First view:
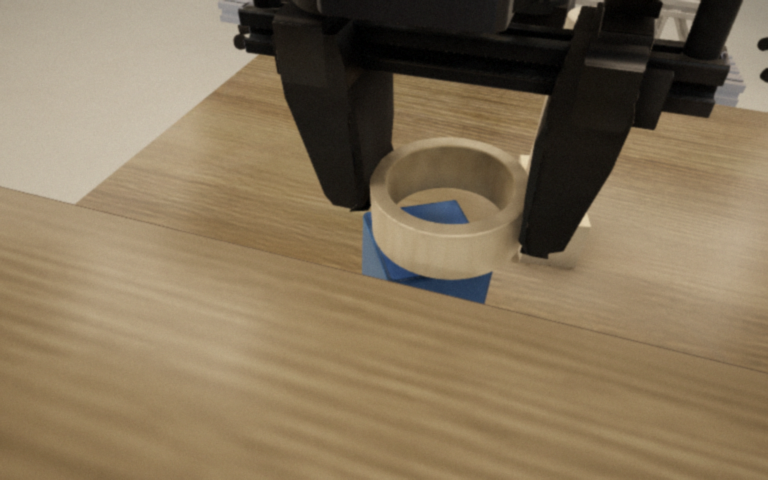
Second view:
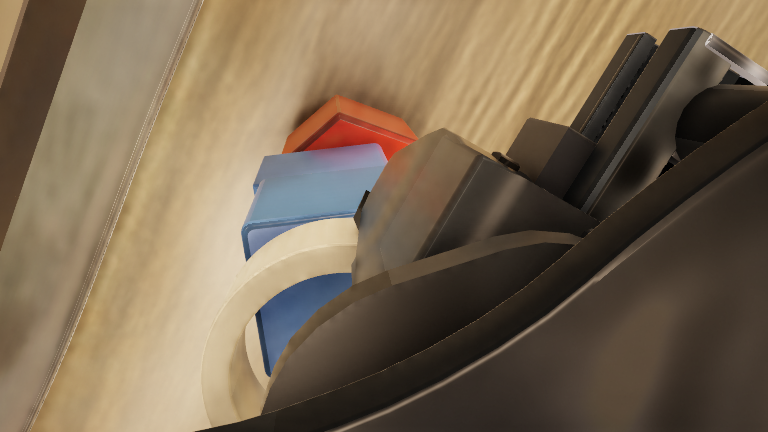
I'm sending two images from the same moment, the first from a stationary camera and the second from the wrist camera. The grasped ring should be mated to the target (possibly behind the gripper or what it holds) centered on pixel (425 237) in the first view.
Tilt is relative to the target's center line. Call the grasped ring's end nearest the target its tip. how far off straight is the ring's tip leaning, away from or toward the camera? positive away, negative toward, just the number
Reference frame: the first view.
+2°
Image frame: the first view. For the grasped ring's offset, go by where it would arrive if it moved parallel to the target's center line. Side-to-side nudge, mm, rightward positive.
-5.2 mm
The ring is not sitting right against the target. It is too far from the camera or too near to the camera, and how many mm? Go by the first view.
Too far from the camera, by 2.2 mm.
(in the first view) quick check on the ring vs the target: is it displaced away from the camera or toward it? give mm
away from the camera, 2.2 mm
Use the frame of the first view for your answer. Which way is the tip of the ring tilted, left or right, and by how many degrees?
Right, 4 degrees
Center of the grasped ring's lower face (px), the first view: [446, 225]
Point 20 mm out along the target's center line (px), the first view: [433, 177]
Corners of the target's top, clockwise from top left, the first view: [360, 210], [456, 197], [497, 266], [388, 284]
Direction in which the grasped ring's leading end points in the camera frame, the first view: [0.03, 0.72, 0.69]
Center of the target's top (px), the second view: [340, 296]
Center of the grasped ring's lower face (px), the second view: [344, 335]
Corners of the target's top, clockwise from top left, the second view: [236, 223], [421, 202], [433, 361], [264, 383]
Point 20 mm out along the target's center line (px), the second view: [344, 359]
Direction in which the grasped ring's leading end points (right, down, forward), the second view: [-0.08, -0.23, 0.97]
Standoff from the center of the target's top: 3.3 mm
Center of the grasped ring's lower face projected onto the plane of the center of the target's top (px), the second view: [343, 326]
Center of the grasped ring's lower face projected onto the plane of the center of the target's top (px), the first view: [445, 234]
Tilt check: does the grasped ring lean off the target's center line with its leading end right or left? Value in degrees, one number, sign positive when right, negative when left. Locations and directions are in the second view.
1
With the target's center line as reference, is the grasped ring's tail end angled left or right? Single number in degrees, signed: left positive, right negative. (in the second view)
1
